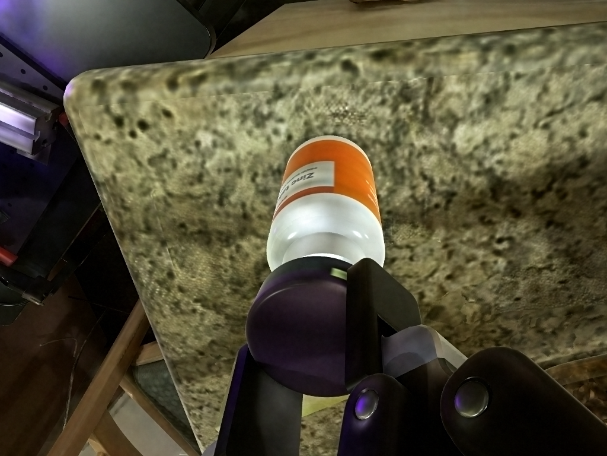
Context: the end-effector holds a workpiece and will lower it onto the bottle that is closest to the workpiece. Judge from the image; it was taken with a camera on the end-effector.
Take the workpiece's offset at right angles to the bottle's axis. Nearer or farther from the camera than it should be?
nearer
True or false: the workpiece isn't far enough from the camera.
True
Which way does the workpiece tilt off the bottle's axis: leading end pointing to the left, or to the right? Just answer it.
Right
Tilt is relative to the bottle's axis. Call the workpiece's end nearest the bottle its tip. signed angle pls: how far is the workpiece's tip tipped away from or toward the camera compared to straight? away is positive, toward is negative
+7°
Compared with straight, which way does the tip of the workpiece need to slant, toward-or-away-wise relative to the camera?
Toward the camera
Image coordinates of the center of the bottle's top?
[323, 290]
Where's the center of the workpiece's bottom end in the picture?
[322, 314]
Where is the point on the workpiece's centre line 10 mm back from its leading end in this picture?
[316, 336]
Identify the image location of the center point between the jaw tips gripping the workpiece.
[322, 320]
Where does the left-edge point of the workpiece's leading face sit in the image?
[257, 305]
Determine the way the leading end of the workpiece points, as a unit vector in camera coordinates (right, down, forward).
[0.18, -0.42, 0.89]
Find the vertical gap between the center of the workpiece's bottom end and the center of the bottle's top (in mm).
29.7 mm
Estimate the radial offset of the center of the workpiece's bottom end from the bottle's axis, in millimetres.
16.3 mm
